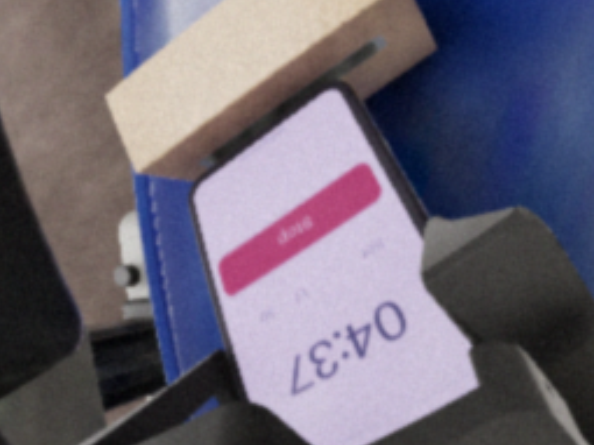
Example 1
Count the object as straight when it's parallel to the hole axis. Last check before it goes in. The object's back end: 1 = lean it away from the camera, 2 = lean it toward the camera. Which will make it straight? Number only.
1
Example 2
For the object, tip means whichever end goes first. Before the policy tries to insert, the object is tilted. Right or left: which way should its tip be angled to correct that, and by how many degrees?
Left, 5 degrees
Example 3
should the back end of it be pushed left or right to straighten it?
right
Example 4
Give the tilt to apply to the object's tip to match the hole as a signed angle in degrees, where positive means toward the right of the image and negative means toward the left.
-5°
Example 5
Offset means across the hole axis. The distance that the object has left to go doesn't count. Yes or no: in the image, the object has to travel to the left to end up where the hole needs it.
No
